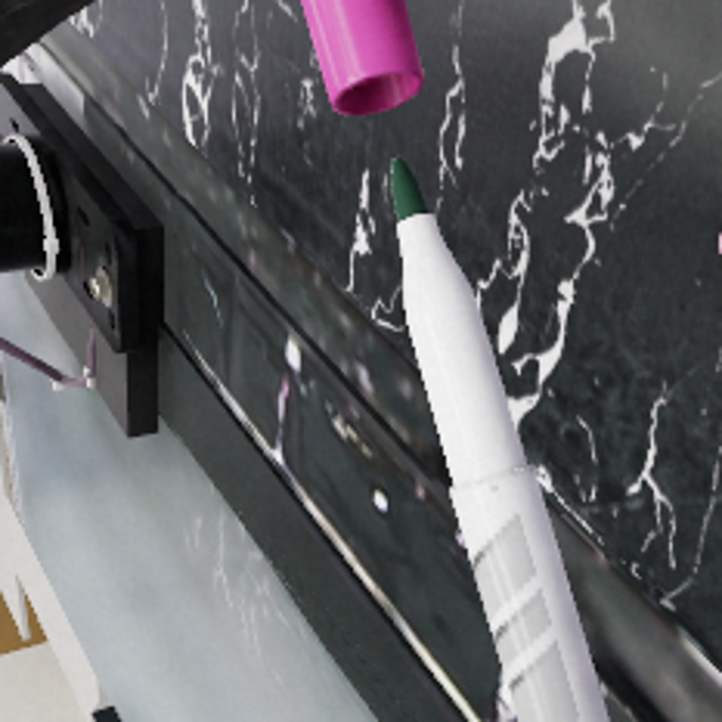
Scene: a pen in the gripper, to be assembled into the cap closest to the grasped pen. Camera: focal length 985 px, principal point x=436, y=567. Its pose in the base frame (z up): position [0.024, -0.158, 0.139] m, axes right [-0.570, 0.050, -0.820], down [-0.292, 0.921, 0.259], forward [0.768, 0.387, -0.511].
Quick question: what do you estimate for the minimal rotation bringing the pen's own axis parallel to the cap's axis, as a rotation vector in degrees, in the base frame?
[2, 1, 0]
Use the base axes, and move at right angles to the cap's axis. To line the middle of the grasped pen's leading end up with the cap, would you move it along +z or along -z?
-z
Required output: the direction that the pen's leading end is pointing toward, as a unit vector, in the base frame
[0.36, -0.93, 0.05]
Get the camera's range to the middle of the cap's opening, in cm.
12.2 cm
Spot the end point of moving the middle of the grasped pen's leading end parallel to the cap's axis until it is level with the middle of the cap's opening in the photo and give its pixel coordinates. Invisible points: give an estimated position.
x=375, y=82
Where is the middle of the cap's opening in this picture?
x=378, y=94
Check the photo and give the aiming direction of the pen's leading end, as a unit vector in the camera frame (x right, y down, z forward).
[-0.29, -0.95, -0.10]
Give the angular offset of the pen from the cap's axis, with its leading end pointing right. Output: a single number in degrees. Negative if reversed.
-1
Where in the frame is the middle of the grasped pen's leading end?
x=396, y=158
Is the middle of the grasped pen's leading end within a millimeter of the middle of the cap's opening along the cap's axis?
No
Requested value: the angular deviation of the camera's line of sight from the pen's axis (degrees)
74 deg
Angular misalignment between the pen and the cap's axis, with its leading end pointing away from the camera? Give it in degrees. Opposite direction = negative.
-1
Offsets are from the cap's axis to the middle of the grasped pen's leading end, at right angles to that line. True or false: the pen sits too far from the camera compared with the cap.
False
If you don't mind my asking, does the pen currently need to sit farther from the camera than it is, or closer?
farther
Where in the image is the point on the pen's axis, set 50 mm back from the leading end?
x=525, y=593
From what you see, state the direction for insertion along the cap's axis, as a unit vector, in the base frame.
[0.37, -0.93, 0.01]
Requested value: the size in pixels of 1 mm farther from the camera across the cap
3.5
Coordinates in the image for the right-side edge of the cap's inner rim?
x=418, y=81
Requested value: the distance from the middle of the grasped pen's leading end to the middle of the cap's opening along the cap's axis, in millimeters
8 mm
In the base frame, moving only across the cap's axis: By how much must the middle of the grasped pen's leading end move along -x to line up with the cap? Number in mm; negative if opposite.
-3
